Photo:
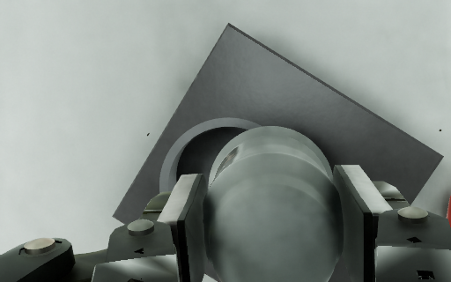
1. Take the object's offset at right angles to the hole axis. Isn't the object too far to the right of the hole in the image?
Yes
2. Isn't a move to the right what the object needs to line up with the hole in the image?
No
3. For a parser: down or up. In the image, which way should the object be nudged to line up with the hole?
down
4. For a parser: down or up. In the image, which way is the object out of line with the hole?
up
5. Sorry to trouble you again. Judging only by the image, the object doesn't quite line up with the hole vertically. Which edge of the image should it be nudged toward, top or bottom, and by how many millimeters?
Bottom, 2 mm
